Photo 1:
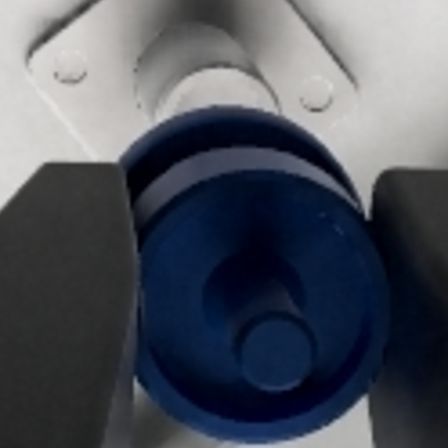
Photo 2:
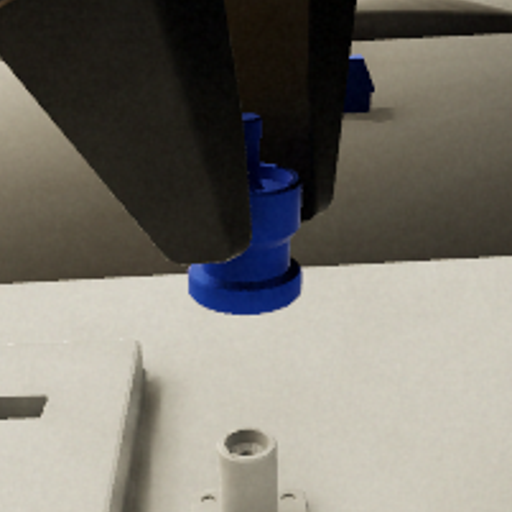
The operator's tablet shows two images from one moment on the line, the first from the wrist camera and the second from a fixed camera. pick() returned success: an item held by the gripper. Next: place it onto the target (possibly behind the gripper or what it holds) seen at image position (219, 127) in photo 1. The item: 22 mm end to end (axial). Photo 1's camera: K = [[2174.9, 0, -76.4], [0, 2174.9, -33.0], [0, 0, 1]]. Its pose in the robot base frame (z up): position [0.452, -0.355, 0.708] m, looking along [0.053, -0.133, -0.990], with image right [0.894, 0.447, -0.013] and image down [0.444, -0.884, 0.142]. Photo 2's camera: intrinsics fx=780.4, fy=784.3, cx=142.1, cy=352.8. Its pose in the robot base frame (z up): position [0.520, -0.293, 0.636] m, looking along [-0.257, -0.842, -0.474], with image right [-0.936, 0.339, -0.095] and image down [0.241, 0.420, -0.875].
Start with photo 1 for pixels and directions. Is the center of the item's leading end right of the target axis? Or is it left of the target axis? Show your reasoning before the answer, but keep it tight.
Leading end at (225, 236), target at (219, 127)
Gap along the axis ≈ 21.7 mm
Pushed straight on, it lands at (183, 146)
Its miss has a component of 35.7 px left
Scale that way ≈ 15.66 px/mm
Offset = 35.7 / 15.66 = 2.3 mm
Final answer: Left

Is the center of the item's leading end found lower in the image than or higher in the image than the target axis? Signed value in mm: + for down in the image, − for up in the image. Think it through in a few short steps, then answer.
Leading end at (225, 236), target at (219, 127)
Gap along the axis ≈ 21.7 mm
Pushed straight on, it lands at (183, 146)
Its miss has a component of 19.6 px down in the image
Scale that way ≈ 15.31 px/mm
Offset = 19.6 / 15.31 = 1.3 mm
Final answer: 1.3

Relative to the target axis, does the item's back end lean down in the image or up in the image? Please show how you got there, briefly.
Leading end at (225, 236)
20 mm back along its center line: (270, 339)
If it were straight, that would be at (281, 354)
The difference has a component of 14.2 px up in the image
At about 21.45 px/mm, that's 14.2 / 21.45 = 0.7 mm
Its back end leans asin(0.7 / 20) = 2° that way, so its leading end points down in the image
Final answer: Up
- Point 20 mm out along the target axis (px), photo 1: (263, 205)
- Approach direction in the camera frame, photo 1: [0.01, -0.14, 0.99]
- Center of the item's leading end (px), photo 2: (244, 291)
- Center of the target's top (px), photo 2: (246, 442)
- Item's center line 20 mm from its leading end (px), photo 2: (245, 134)
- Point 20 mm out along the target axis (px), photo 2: (242, 312)
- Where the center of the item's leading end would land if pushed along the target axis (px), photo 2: (249, 431)

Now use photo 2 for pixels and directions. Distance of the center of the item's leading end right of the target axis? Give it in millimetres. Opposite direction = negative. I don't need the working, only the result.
0.4
